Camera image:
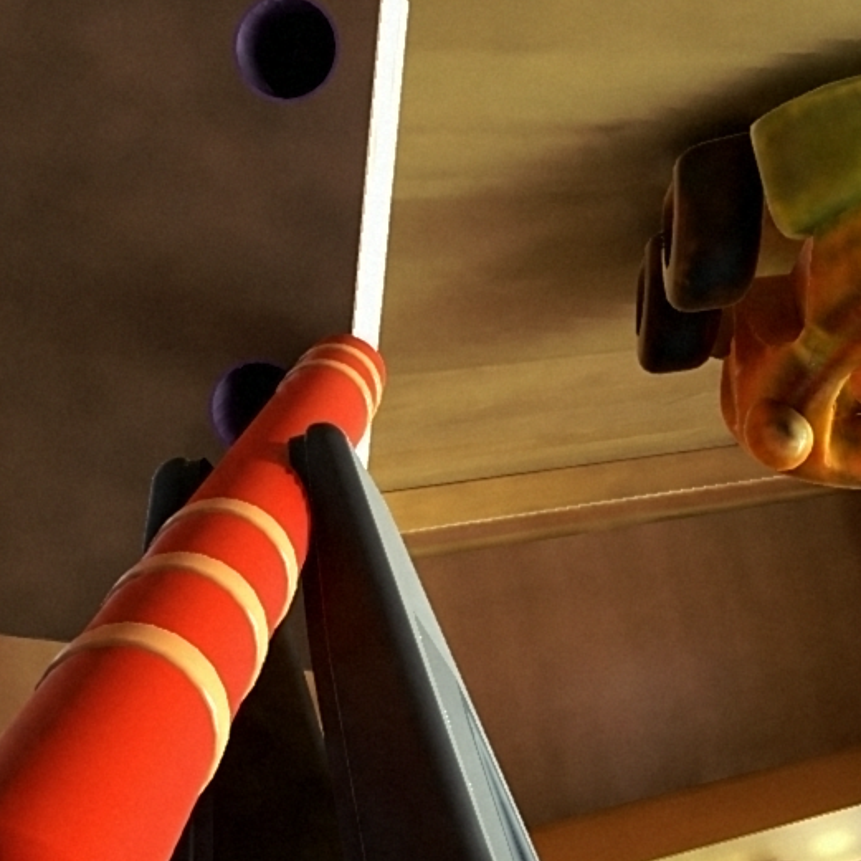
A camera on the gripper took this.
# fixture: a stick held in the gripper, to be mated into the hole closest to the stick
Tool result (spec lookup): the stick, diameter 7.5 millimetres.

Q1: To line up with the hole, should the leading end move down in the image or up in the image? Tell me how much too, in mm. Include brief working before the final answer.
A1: Leading end at (345, 372), hole at (259, 409)
Gap along the axis ≈ 2.0 mm
Pushed straight in, it lands at (347, 368)
Its miss has a component of 42.6 px up in the image
Scale that way ≈ 11.16 px/mm
Offset = 42.6 / 11.16 = 3.8 mm
Answer: 3.8 mm down
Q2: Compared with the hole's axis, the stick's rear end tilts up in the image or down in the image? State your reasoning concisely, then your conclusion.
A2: Leading end at (345, 372)
50 mm back along its center line: (227, 561)
If it were straight, that would be at (249, 518)
The difference has a component of 44.4 px down in the image
At about 18.75 px/mm, that's 44.4 / 18.75 = 2.4 mm
Its rear end leans asin(2.4 / 50) = 3° that way, so its leading end points up in the image
Answer: down
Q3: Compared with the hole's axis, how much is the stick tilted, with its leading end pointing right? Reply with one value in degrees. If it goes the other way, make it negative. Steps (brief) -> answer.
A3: Leading end at (345, 372)
50 mm back along its center line: (227, 561)
If it were straight, that would be at (249, 518)
The difference has a component of 22.2 px left
At about 19.15 px/mm, that's 22.2 / 19.15 = 1.2 mm
Its rear end leans asin(1.2 / 50) = 1° that way, so its leading end points right
Answer: 1
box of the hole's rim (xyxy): [212, 362, 306, 456]
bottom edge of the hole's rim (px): (259, 456)
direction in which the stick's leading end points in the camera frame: [0.12, -0.23, 0.97]
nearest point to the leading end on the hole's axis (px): (255, 413)
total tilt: 3°
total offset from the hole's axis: 8.8 mm
